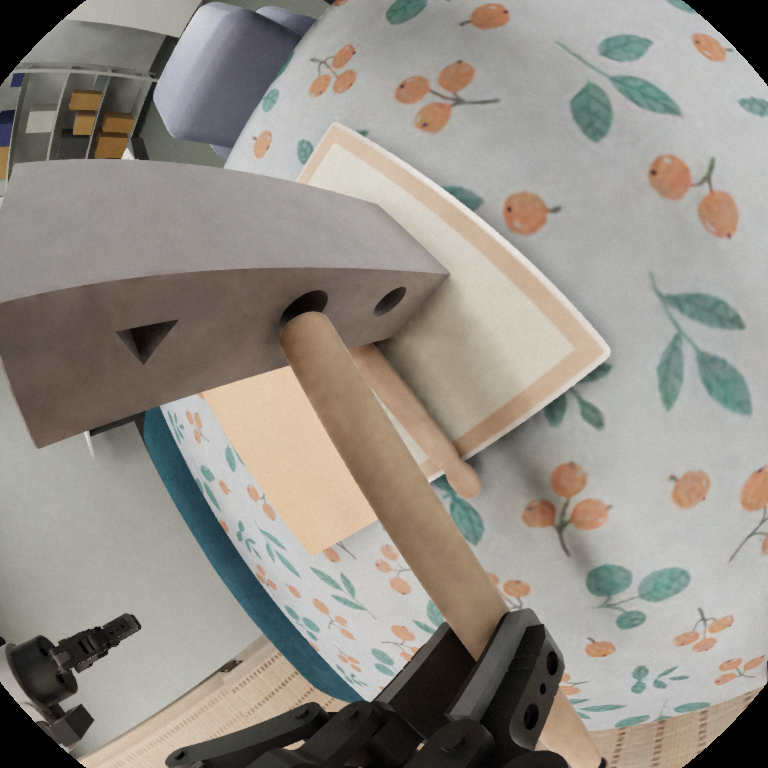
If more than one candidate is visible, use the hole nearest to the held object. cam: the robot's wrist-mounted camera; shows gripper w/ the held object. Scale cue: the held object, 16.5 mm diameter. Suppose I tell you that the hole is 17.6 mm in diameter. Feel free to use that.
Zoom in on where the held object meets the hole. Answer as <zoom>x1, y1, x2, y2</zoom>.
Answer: <zoom>210, 250, 460, 500</zoom>
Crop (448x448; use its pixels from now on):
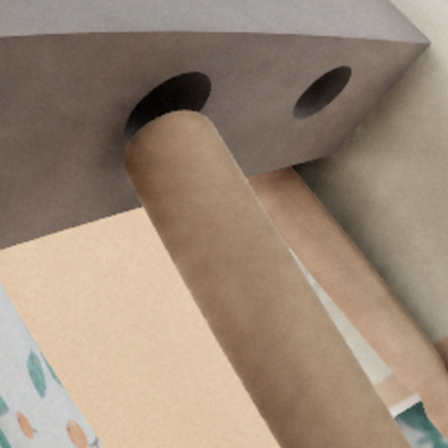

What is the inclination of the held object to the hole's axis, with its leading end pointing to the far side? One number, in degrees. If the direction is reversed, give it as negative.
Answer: 1

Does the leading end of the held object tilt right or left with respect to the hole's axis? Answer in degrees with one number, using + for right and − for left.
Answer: 7

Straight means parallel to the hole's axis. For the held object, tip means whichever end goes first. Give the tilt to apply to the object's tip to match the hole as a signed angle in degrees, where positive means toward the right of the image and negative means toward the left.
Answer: -7°

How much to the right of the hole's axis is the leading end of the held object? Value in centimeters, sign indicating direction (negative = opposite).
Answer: -0.32

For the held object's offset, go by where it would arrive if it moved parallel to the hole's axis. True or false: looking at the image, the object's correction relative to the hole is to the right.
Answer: True
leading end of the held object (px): [158, 129]
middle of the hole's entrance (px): [168, 110]
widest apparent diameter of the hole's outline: 104 px
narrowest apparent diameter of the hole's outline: 49 px
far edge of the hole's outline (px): [181, 129]
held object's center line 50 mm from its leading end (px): [313, 394]
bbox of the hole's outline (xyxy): [124, 71, 211, 146]
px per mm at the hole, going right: 5.9
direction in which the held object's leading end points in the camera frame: [-0.52, -0.83, 0.21]
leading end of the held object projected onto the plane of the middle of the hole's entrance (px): [153, 122]
